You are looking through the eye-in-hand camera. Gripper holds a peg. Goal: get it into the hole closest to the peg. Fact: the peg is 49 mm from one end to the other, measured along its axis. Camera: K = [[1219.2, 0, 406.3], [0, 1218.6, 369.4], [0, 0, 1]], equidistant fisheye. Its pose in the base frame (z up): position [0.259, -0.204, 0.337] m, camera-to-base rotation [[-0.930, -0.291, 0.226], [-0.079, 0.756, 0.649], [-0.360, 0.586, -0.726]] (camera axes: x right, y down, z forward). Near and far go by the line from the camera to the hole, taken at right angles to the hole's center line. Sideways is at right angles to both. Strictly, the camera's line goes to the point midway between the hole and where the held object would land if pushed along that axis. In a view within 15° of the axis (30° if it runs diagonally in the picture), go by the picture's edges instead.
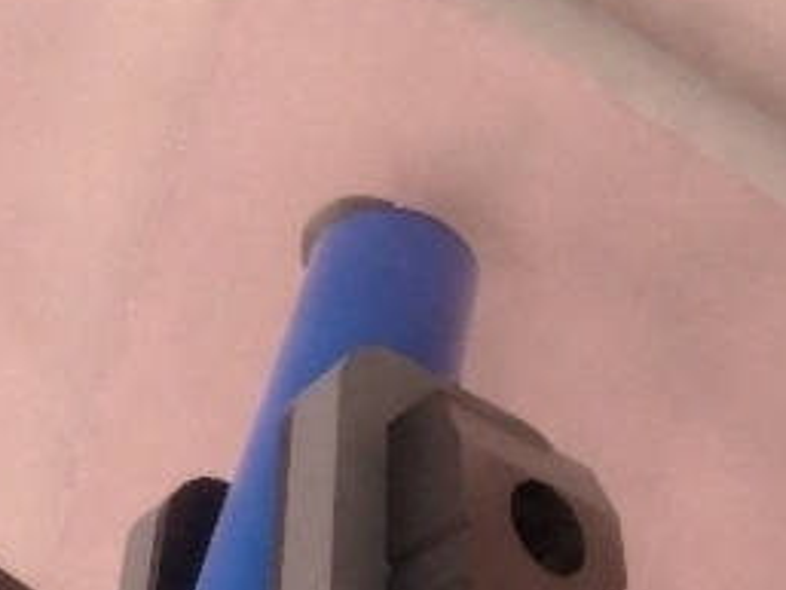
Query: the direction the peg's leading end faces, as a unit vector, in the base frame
[0.21, -0.06, -0.98]

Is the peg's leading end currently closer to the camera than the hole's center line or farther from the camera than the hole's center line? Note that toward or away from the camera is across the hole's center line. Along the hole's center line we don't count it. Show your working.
Leading end at (396, 272), hole at (376, 269)
Gap along the axis ≈ 8.8 mm
Pushed straight in, it lands at (428, 225)
Its miss has a component of 66.2 px closer to the camera
Scale that way ≈ 7.75 px/mm
Offset = 66.2 / 7.75 = 8.5 mm
Final answer: Closer

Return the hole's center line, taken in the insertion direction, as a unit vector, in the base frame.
[0.00, 0.00, -1.00]

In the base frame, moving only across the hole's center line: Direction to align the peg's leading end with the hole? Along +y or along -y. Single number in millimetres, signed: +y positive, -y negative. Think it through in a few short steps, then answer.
Move right ≈ -1.7 mm, along [-0.91, 0.41, 0.00]
Move farther from the camera ≈ 8.5 mm, along [0.41, 0.91, 0.00]
y: -1.7 × 0.41 + 8.5 × 0.91 = 7.0 mm
Final answer: 7.0

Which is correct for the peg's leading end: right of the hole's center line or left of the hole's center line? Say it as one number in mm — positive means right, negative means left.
1.7

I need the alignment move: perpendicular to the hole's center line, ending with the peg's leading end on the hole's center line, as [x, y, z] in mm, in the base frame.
[5.1, 7.1, 0.0]
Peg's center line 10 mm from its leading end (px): (377, 344)
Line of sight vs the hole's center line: 40°
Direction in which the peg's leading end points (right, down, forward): [0.16, -0.68, 0.72]
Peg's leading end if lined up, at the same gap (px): (342, 317)
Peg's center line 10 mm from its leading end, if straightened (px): (353, 333)
